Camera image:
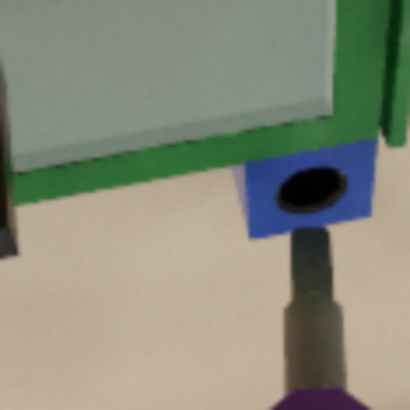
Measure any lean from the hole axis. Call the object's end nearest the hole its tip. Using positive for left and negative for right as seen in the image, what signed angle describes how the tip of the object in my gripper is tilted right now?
-10°

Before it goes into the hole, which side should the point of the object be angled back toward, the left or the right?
It should be angled back toward the left.

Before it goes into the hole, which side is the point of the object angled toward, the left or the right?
It's angled toward the right.

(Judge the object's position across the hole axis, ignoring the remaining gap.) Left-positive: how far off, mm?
3.1 mm

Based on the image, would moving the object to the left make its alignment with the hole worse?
Yes

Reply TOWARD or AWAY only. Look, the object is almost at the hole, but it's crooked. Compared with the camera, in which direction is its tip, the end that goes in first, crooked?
AWAY

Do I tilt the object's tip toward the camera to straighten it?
Yes.
